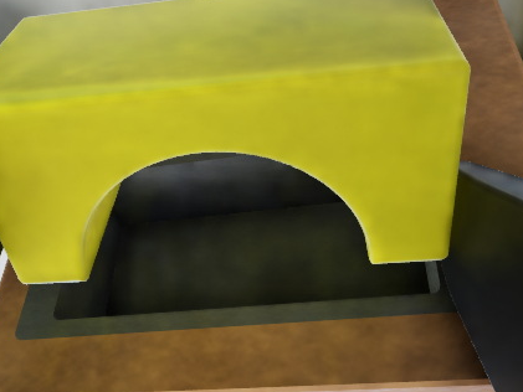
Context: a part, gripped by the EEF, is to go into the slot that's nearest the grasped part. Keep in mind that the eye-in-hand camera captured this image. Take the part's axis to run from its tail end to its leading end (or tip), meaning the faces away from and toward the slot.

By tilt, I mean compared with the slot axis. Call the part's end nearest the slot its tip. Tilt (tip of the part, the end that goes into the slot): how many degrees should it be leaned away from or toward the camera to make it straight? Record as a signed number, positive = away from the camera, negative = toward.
11°
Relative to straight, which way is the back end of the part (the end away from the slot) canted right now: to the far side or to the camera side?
Far side
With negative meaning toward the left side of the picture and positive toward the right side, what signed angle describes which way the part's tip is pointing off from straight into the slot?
-10°
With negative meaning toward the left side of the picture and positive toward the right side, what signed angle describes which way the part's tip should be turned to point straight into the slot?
+10°
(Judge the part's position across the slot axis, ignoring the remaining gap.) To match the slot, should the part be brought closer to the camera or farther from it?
Farther
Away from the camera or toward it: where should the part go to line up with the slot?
Away from it
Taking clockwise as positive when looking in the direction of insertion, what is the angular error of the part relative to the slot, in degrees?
-2°
